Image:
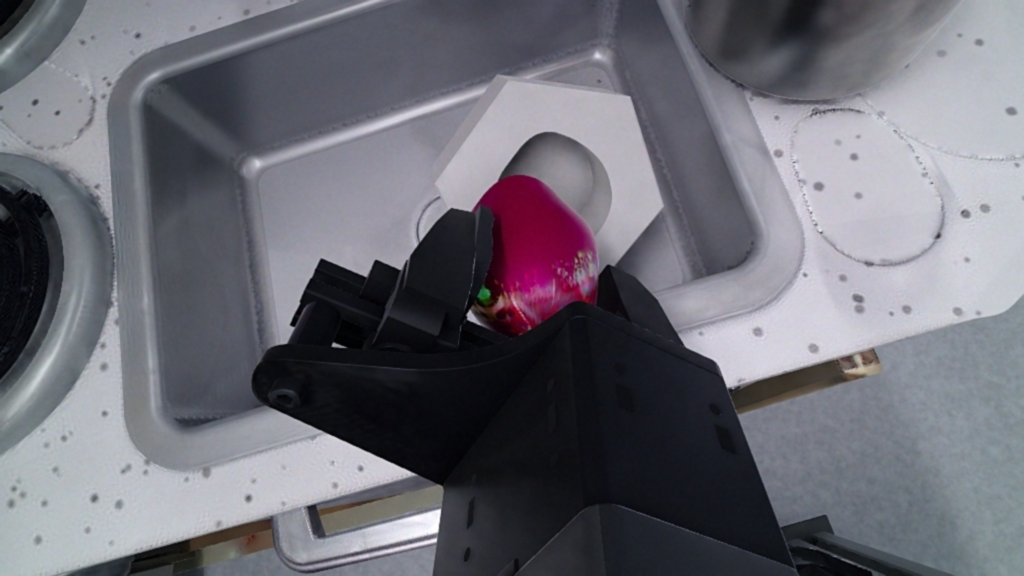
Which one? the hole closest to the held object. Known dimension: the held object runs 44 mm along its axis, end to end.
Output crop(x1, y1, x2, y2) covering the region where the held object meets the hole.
crop(290, 20, 660, 390)
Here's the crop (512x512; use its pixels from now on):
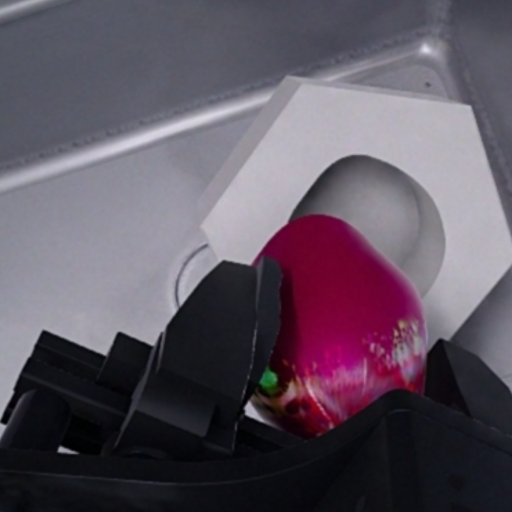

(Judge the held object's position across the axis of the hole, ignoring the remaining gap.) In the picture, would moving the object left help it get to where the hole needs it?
No

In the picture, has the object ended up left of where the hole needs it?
Yes

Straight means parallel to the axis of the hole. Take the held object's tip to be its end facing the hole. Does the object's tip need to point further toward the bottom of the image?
Yes

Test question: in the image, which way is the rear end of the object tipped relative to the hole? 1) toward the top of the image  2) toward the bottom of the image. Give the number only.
2

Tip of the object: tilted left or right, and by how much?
Right by 8°

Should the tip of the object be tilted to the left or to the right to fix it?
The tip should be tilted to the left.

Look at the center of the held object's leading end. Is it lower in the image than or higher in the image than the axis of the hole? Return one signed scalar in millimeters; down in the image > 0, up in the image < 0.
+4.0

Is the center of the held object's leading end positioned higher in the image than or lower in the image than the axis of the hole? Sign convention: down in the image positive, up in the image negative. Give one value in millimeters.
+4.0
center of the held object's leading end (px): (327,309)
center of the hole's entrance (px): (364,243)
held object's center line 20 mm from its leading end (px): (329,359)
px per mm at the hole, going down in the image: 3.8
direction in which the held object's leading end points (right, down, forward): [0.00, -0.54, 0.84]
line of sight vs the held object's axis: 29 degrees
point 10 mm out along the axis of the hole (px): (373,254)
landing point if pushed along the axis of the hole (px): (303,261)
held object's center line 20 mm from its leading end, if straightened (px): (344,342)
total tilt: 13 degrees
